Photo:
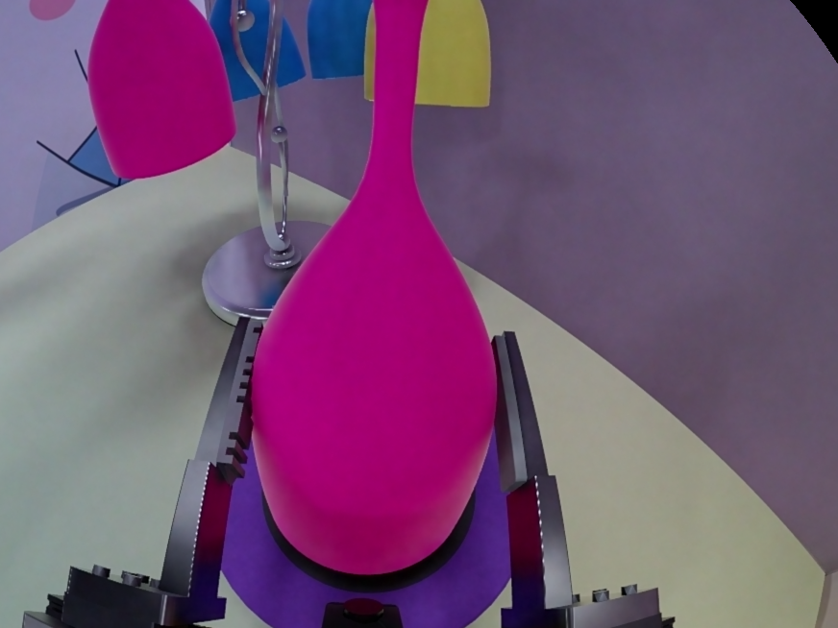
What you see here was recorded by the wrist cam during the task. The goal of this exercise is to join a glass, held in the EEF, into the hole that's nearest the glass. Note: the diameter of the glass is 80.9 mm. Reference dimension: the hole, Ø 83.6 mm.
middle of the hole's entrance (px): [369, 485]
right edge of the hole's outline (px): [460, 490]
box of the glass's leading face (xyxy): [267, 406, 463, 574]
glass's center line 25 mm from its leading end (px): [368, 445]
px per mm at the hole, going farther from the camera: 2.0
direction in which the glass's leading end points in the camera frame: [-0.03, 0.72, 0.69]
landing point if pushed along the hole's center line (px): [364, 494]
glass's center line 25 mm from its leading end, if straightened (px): [367, 453]

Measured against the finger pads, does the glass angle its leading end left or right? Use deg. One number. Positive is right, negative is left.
0

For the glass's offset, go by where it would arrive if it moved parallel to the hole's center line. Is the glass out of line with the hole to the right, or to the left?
left

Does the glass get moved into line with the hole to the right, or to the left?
right

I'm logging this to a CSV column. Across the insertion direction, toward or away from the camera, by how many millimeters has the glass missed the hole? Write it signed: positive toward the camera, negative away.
5

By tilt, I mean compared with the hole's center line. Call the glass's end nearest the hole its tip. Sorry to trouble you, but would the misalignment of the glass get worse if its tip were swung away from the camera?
No

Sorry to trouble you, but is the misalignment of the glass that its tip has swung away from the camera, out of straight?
No
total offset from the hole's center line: 5 mm
